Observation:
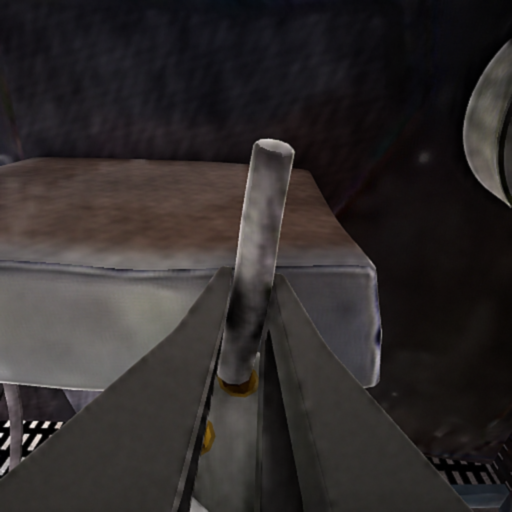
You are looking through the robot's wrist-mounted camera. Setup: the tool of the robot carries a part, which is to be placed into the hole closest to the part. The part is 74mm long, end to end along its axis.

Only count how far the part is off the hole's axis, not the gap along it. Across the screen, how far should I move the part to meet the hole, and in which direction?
2 mm to the right

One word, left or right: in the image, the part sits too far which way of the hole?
left

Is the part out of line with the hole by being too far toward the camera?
Yes

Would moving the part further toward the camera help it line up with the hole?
No
